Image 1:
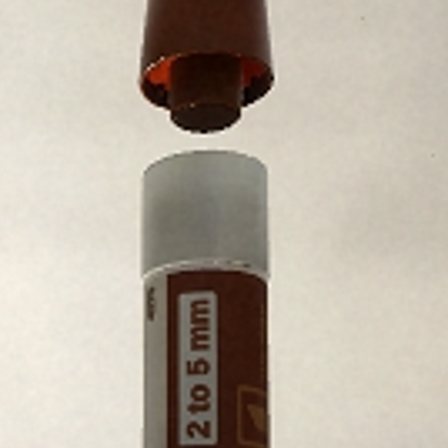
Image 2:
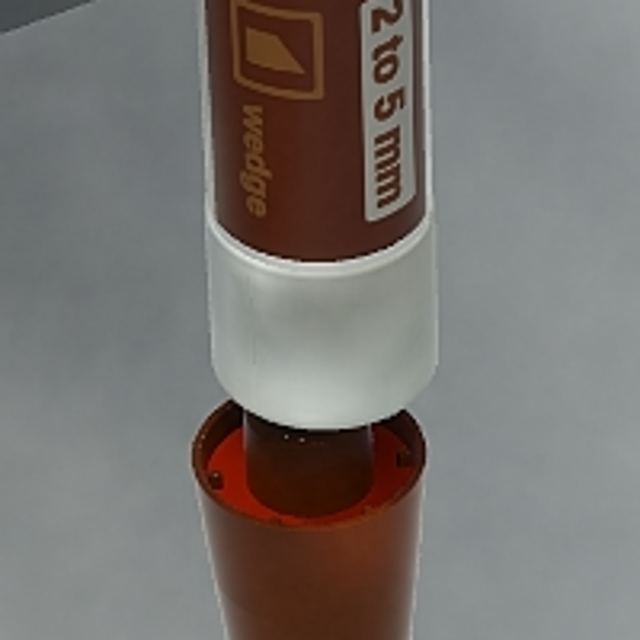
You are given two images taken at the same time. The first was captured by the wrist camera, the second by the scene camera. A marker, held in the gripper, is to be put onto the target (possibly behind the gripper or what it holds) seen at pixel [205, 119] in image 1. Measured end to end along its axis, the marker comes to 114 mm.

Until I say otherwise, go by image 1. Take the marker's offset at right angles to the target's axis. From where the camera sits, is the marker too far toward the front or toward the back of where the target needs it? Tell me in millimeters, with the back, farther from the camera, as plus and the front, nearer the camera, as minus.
+3.3 mm

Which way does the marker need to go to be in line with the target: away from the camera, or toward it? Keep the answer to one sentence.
It needs to go toward the camera.

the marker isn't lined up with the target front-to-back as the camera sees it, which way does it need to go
forward, toward the camera
